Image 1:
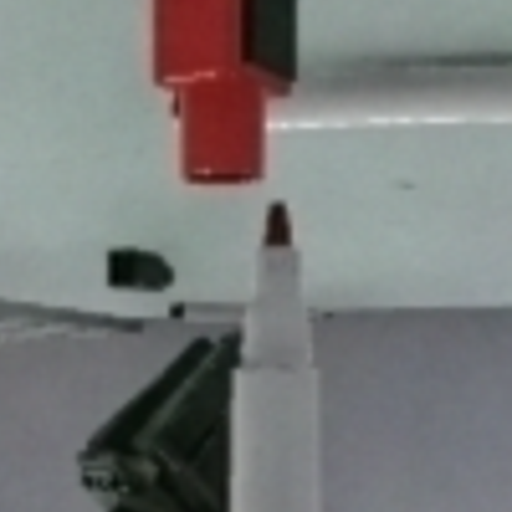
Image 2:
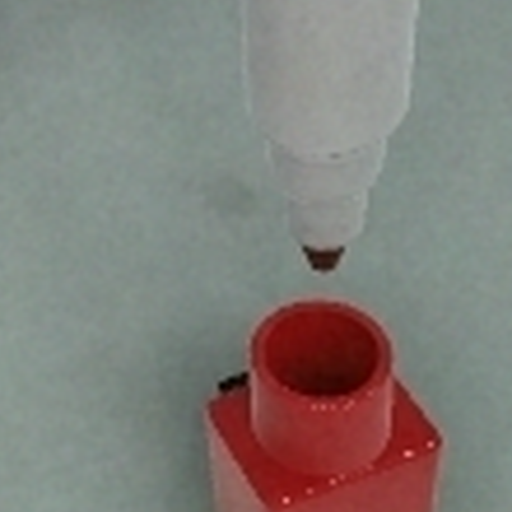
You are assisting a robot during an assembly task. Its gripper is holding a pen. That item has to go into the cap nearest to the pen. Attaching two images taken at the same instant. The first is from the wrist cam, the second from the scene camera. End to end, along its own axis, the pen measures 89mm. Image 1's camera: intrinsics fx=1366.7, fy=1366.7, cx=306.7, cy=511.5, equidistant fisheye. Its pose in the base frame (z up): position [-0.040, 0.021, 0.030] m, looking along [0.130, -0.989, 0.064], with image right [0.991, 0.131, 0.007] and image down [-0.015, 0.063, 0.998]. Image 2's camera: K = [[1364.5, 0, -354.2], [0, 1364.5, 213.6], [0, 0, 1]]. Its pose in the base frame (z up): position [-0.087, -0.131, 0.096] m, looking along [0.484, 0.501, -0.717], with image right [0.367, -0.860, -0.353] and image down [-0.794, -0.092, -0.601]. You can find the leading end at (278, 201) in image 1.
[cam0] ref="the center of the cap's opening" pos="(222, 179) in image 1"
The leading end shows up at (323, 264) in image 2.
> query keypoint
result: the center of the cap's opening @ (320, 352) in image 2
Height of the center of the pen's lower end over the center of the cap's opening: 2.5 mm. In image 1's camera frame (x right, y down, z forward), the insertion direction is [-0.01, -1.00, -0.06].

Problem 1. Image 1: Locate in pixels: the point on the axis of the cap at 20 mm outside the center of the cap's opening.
(223, 364)

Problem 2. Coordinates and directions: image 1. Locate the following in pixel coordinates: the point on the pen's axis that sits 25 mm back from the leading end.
(276, 433)

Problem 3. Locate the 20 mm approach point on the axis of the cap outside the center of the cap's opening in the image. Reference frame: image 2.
(320, 178)

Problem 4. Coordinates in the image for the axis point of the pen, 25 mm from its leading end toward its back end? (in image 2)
(326, 24)

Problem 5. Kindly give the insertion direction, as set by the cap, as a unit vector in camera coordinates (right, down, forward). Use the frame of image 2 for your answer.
[0.35, 0.60, 0.72]

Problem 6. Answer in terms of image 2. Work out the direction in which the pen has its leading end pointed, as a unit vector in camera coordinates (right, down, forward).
[0.35, 0.59, 0.73]

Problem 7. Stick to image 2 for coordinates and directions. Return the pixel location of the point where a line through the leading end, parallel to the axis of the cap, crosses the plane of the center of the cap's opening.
(323, 283)

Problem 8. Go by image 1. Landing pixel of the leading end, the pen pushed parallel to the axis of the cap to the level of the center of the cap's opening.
(277, 178)

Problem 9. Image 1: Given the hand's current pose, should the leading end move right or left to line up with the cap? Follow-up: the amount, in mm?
left, 5.9 mm

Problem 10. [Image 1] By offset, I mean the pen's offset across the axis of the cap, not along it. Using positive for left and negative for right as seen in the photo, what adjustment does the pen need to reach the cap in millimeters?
+5.9 mm
